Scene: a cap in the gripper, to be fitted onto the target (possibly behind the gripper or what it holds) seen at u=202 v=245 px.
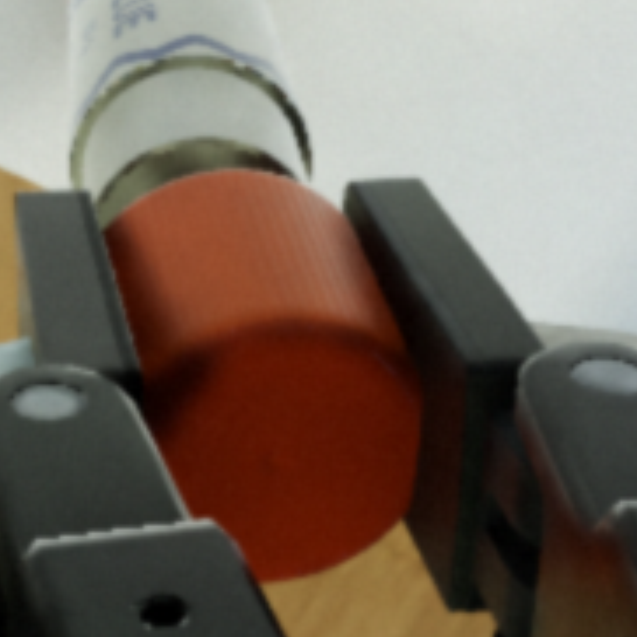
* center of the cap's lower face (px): (220, 297)
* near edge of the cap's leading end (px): (201, 170)
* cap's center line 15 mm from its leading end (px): (252, 394)
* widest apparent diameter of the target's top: 236 px
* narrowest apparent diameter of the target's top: 209 px
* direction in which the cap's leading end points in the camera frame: [-0.05, -0.48, 0.87]

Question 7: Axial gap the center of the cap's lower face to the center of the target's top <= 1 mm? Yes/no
no
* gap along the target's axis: 17 mm
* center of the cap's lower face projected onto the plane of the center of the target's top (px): (207, 218)
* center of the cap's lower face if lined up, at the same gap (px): (214, 326)

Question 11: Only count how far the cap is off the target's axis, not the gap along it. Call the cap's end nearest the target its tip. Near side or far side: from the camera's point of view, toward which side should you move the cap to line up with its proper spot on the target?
Far side

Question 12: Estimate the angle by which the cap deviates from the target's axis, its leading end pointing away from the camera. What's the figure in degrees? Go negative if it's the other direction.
-6

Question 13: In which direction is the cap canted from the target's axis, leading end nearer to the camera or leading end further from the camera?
nearer
